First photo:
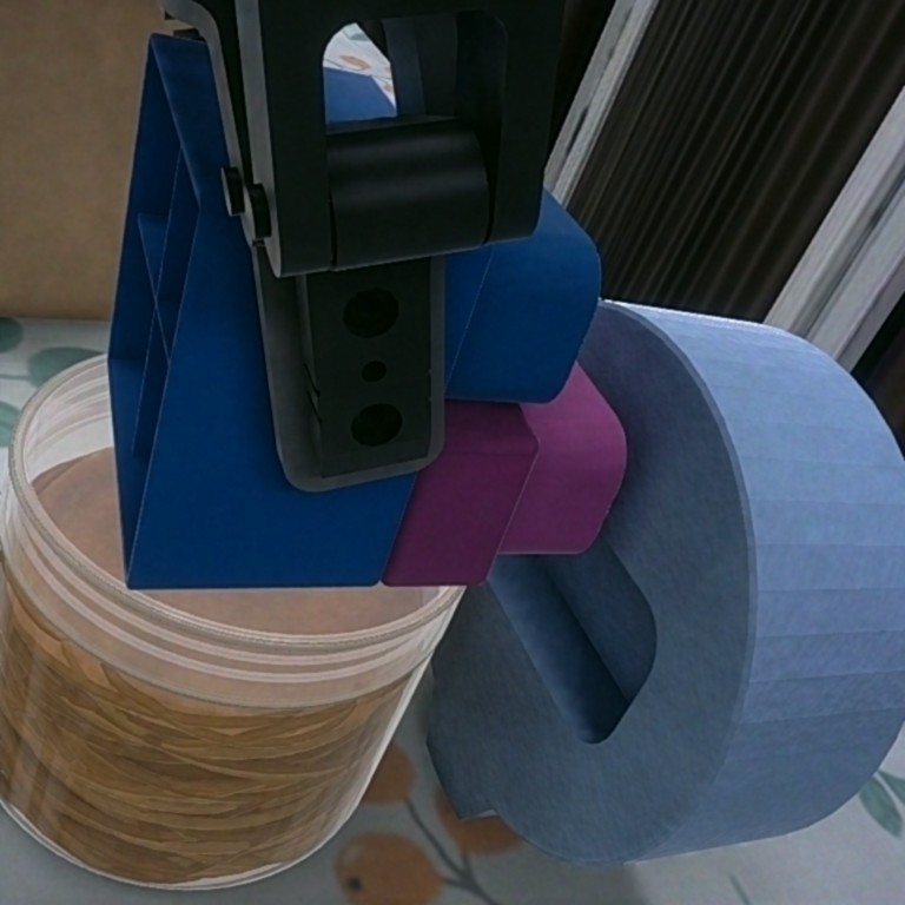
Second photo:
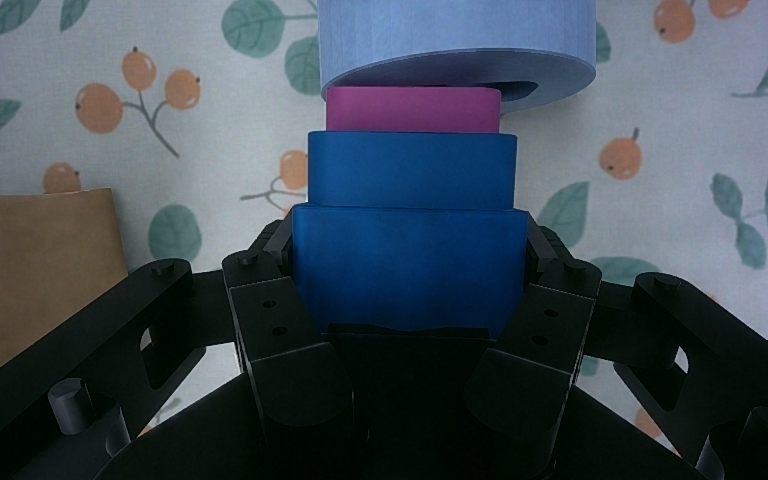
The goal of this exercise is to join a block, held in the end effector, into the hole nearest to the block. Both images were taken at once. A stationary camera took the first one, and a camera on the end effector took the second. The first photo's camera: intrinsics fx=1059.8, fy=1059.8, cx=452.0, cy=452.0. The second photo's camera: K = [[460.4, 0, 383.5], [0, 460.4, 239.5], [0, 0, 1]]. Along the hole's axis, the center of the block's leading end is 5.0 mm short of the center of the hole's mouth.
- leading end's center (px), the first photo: (543, 410)
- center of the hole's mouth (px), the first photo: (549, 574)
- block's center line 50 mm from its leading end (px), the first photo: (282, 392)
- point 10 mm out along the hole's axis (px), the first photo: (505, 574)
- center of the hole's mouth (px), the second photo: (452, 95)
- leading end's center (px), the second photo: (412, 93)
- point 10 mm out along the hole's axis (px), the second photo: (453, 120)
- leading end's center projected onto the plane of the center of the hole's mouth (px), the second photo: (412, 78)
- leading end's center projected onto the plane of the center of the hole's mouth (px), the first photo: (565, 412)
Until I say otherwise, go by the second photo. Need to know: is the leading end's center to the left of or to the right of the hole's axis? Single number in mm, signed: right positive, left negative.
-15
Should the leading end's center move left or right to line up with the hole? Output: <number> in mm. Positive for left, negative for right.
-15
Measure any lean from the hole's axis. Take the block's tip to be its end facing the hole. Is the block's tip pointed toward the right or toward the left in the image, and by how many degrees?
Toward the right, 4°
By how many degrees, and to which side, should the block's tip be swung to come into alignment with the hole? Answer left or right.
4 degrees, left
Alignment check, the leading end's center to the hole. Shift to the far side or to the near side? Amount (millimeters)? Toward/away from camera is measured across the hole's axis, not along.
far side, 27 mm
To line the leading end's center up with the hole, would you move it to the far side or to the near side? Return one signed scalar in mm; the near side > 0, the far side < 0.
-27
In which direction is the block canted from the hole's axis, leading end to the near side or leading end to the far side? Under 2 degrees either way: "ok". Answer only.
near side
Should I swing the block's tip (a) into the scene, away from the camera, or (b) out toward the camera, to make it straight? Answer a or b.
a
